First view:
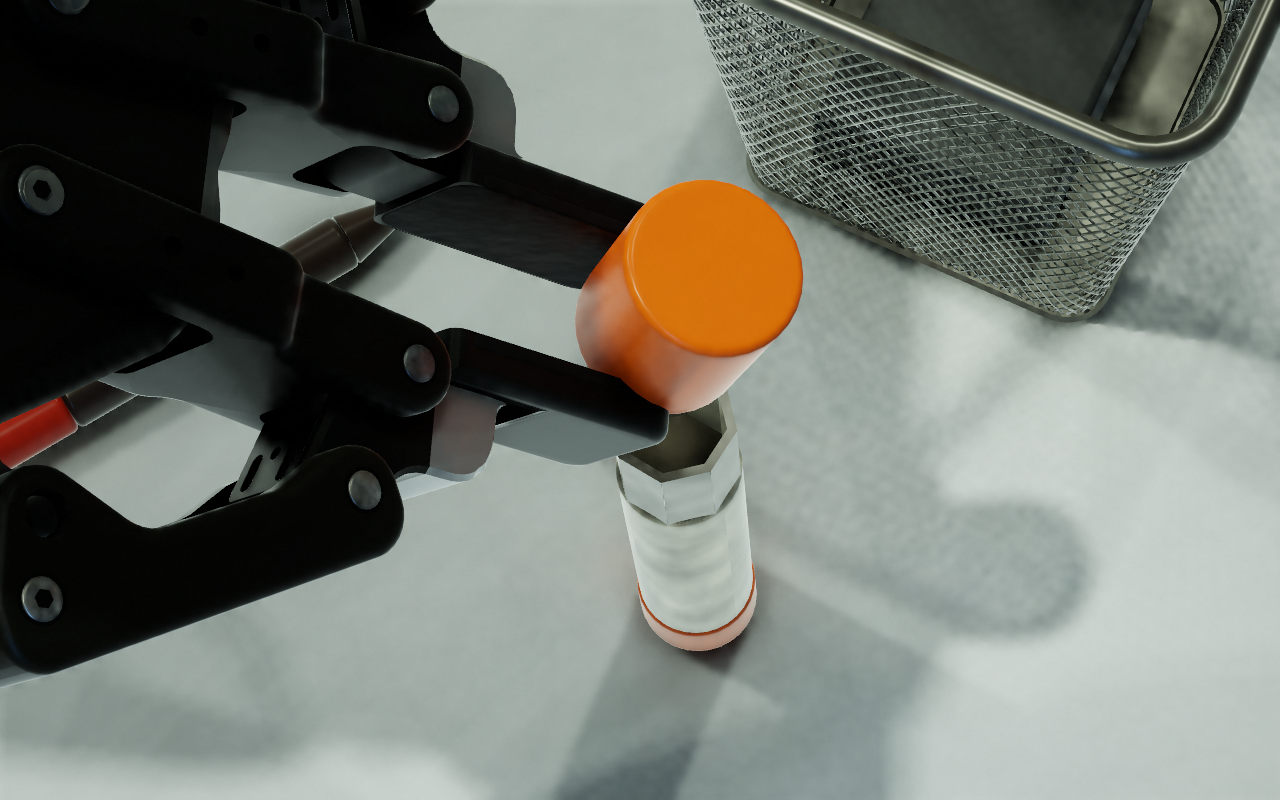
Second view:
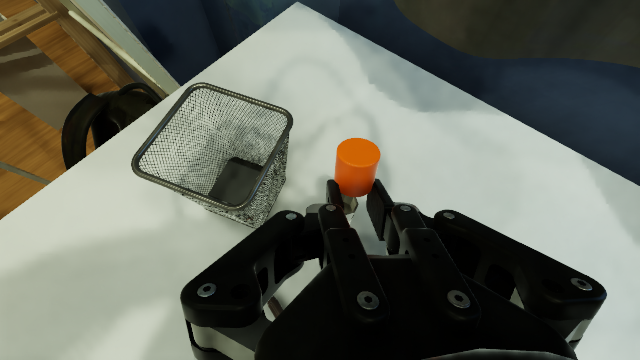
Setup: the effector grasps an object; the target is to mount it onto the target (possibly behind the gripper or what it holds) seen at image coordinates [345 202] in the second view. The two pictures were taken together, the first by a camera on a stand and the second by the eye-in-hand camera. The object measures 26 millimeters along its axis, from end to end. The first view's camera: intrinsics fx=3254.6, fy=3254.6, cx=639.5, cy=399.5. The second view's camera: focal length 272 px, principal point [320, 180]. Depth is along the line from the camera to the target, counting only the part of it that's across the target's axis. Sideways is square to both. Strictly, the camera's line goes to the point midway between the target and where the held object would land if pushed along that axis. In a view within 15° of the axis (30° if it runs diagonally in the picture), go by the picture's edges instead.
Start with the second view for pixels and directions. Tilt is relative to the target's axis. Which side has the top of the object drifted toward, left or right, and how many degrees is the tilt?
Left, 7°

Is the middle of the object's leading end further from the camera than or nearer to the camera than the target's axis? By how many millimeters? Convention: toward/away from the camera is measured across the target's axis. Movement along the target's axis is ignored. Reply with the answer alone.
0 mm

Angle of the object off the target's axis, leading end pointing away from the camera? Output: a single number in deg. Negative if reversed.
-17

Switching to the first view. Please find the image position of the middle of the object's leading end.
[659, 331]

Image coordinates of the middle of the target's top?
[672, 421]

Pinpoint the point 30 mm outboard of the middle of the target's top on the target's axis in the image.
[663, 350]

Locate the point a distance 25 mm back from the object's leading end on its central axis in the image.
[712, 268]

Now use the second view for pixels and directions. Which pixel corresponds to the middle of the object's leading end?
[353, 182]

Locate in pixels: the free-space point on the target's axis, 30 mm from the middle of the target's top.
[351, 187]

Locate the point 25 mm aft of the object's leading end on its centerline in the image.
[358, 152]

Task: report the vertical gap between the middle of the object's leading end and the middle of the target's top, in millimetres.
38 mm

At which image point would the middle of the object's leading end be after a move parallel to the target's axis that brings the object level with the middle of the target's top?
[346, 203]

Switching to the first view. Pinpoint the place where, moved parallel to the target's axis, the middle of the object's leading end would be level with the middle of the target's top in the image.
[670, 422]

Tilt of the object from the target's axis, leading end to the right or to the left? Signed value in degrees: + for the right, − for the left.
-18

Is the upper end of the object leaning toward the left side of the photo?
No

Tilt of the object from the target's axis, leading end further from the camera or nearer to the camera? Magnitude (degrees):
further, 3°
